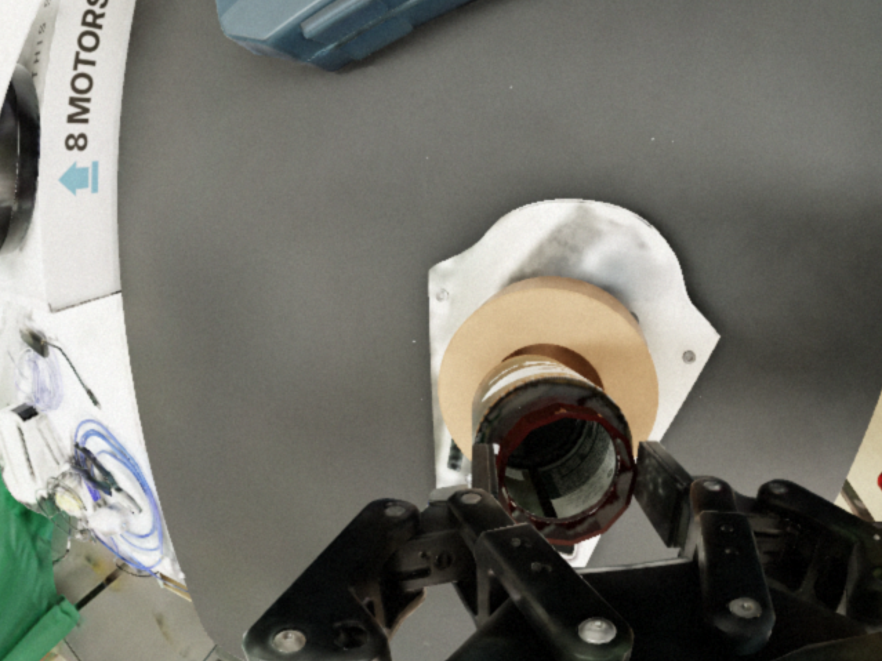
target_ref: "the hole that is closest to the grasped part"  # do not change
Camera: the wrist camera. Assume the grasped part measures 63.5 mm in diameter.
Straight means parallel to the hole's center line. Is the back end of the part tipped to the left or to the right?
right
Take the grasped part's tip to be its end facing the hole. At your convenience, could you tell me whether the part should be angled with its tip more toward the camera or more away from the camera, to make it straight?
Toward
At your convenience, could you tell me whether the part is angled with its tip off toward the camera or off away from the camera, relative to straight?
Away
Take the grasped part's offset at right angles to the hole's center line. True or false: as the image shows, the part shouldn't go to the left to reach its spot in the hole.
True
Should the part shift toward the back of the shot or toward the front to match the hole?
Toward the front
